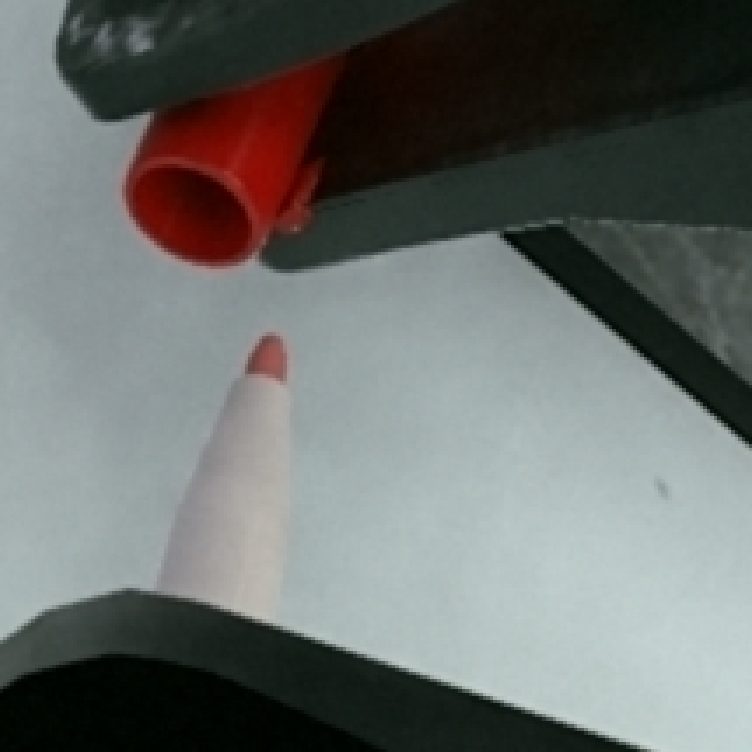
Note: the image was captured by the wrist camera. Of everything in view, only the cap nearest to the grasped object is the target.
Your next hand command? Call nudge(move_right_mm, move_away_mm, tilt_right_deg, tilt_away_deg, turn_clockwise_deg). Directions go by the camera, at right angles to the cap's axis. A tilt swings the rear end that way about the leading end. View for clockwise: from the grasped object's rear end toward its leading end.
nudge(-8.5, -0.8, -9, -3, 0)
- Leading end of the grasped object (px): (274, 337)
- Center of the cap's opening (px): (192, 214)
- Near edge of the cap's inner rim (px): (207, 174)
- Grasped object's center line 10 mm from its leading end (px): (244, 466)
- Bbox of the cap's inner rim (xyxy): [133, 166, 252, 260]
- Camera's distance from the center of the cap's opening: 14.8 cm
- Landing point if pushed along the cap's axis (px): (300, 275)
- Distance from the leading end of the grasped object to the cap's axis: 8.5 mm
